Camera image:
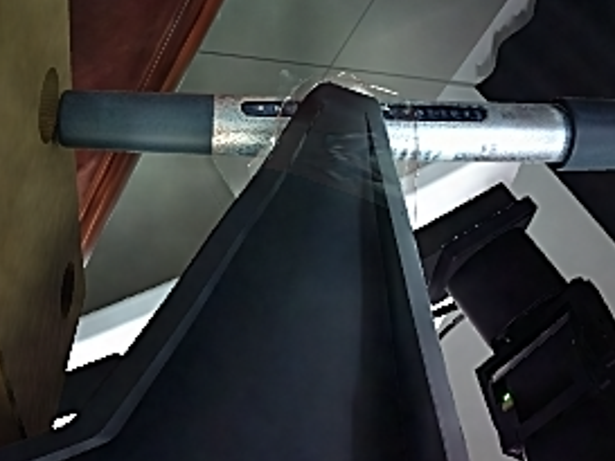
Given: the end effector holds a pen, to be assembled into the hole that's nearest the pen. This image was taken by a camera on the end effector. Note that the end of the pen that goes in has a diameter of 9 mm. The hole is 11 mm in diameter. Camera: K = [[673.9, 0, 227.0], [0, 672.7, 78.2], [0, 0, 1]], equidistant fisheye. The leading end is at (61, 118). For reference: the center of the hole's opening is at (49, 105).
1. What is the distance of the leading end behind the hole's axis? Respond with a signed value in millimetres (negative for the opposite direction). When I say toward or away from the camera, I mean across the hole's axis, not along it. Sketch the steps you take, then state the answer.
Leading end at (61, 118), hole at (49, 105)
Gap along the axis ≈ 1.1 mm
Pushed straight in, it lands at (54, 117)
Its miss has a component of 6.0 px away from the viewer
Scale that way ≈ 1.67 px/mm
Offset = 6.0 / 1.67 = 3.6 mm
Answer: 3.6
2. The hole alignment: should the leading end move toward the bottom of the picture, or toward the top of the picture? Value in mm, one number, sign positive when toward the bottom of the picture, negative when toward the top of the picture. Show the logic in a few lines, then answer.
Leading end at (61, 118), hole at (49, 105)
Gap along the axis ≈ 1.1 mm
Pushed straight in, it lands at (54, 117)
Its miss has a component of 11.5 px toward the bottom of the picture
Scale that way ≈ 6.89 px/mm
Offset = 11.5 / 6.89 = 1.7 mm
Answer: -1.7
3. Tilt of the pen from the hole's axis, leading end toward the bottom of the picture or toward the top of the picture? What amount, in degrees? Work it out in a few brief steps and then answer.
Leading end at (61, 118)
50 mm back along its center line: (396, 130)
If it were straight, that would be at (398, 150)
The difference has a component of 19.4 px toward the top of the picture
At about 6.67 px/mm, that's 19.4 / 6.67 = 2.9 mm
Its back end leans asin(2.9 / 50) = 3° that way, so its leading end points toward the bottom of the picture
Answer: 3° down
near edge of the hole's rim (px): (39, 103)
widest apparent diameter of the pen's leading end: 59 px
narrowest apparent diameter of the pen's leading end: 12 px
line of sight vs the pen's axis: 78°
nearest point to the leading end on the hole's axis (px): (56, 106)
